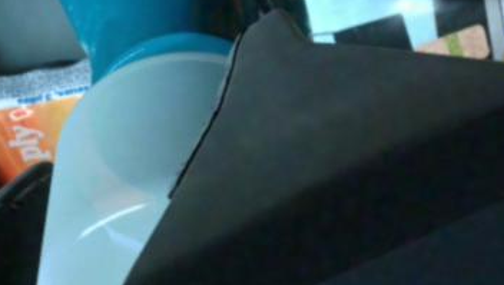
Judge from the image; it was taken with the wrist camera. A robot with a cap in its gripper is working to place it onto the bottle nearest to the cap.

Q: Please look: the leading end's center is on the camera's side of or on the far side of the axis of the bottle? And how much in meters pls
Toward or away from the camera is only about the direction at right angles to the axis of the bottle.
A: Far side, 0.0023 m

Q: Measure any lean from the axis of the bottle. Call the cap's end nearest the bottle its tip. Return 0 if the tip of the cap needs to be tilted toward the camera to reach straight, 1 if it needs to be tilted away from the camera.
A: 1

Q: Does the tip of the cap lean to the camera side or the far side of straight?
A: It leans to the camera side, by 3°.
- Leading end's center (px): (185, 160)
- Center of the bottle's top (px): (185, 124)
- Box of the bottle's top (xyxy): [88, 37, 284, 204]
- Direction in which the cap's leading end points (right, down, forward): [0.03, -0.50, 0.87]
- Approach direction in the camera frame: [0.05, -0.46, 0.89]
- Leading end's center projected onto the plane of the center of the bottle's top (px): (184, 139)
